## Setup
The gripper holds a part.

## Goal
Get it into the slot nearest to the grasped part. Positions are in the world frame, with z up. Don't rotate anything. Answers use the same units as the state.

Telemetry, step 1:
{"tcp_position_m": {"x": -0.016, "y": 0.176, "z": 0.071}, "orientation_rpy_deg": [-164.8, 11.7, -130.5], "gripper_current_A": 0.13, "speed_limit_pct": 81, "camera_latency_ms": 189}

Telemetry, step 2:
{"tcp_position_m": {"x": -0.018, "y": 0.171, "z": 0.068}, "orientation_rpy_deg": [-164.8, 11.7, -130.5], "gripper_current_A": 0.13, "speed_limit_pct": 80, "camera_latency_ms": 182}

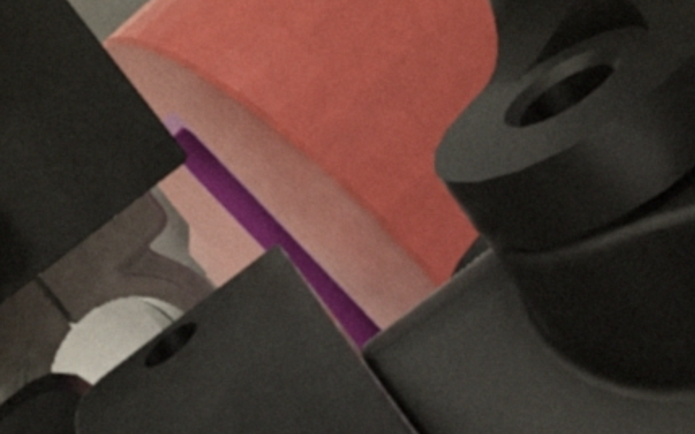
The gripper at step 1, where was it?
{"x": -0.016, "y": 0.176, "z": 0.071}
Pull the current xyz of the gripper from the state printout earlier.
{"x": -0.018, "y": 0.171, "z": 0.068}
